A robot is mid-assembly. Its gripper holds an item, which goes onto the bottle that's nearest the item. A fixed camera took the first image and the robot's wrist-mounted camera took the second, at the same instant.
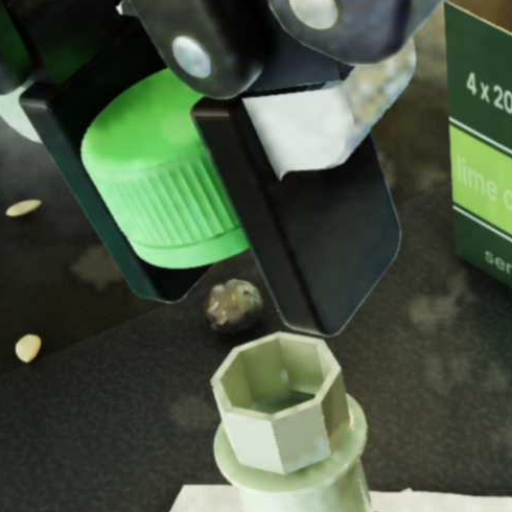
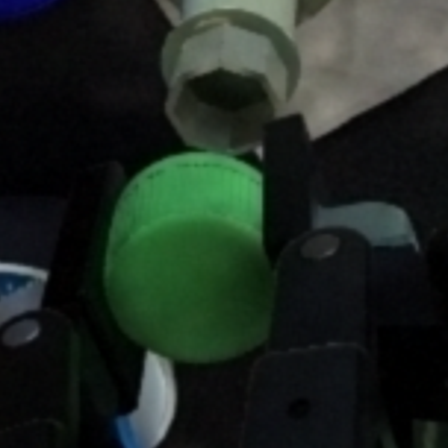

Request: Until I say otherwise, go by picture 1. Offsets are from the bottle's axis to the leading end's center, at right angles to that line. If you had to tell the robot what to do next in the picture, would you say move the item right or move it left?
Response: I'd say move it right.
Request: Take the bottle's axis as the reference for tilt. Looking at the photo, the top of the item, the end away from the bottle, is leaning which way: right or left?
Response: left
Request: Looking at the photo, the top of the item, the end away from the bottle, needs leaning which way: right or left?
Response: right
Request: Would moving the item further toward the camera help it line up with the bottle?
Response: No
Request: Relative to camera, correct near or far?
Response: Far
